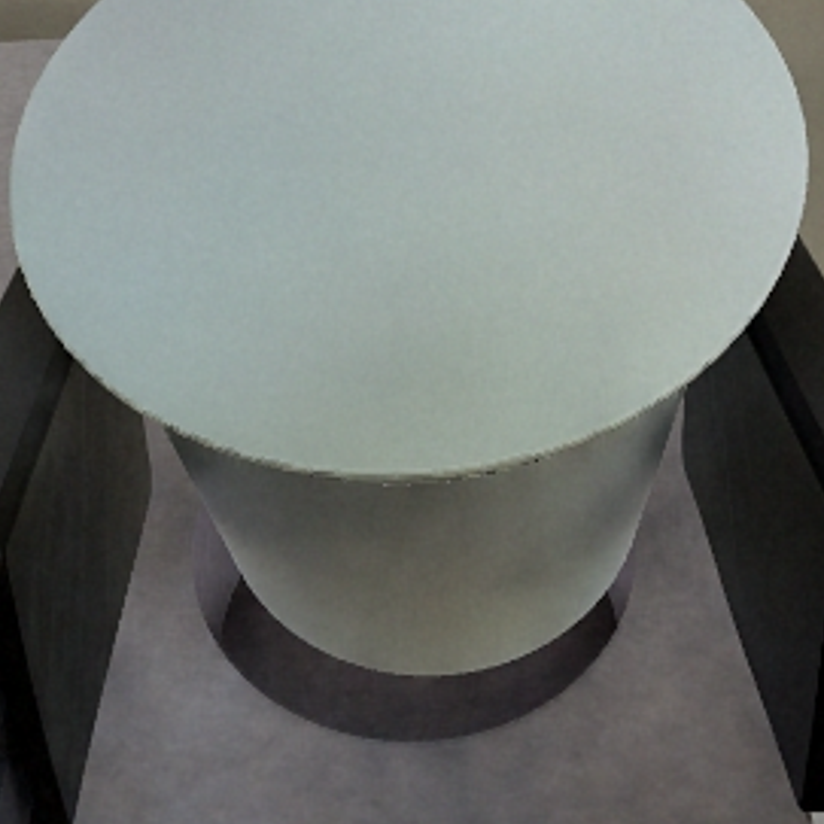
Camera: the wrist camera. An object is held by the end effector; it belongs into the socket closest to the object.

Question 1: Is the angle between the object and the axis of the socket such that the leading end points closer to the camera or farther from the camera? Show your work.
If it were straight, the object would be seen about 36° from end-on
It's seen about 30° from end-on
Its rear end leans 36 - 30 = 6° closer to the camera, so its leading end points farther from the camera
Final answer: Farther

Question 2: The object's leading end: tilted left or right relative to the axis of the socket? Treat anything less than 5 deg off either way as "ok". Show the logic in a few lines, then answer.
Leading end at (429, 479)
30 mm back along its center line: (412, 272)
If it were straight, that would be at (420, 240)
The difference has a component of 9.1 px left
At about 13.8 px/mm, that's 9.1 / 13.8 = 0.7 mm
Its rear end leans asin(0.7 / 30) = 1° that way, so its leading end points right
Final answer: ok

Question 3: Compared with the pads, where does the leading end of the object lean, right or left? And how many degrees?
Right, 2 deg

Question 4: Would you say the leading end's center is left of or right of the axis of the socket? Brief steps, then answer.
Leading end at (429, 479), socket at (412, 535)
Gap along the axis ≈ 8.7 mm
Pushed straight in, it lands at (431, 533)
Its miss has a component of 19.3 px right
Scale that way ≈ 10.68 px/mm
Offset = 19.3 / 10.68 = 1.8 mm
Final answer: Right
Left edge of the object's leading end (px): (220, 491)
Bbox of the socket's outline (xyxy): [191, 367, 635, 740]
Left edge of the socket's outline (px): (191, 545)
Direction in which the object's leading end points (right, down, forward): [0.07, 0.56, 0.83]
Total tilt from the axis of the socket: 6 deg
